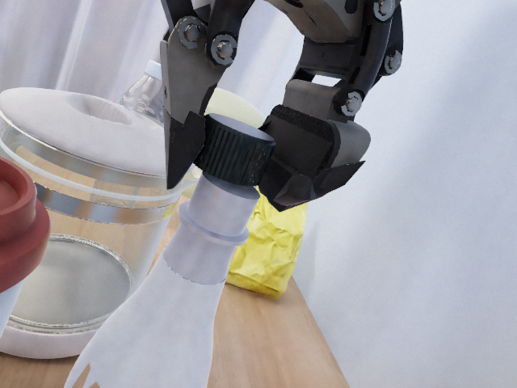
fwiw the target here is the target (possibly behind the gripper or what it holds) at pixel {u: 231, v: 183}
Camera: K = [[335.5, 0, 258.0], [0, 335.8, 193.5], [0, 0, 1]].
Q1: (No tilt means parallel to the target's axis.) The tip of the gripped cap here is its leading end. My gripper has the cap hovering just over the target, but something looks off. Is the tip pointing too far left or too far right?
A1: Too far right.

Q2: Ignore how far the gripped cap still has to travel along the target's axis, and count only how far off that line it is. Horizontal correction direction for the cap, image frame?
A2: right

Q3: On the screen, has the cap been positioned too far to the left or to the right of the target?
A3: It has been positioned too far to the left.

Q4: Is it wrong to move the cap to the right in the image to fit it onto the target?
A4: No

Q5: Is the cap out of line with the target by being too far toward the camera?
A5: No

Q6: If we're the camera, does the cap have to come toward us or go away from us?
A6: toward us
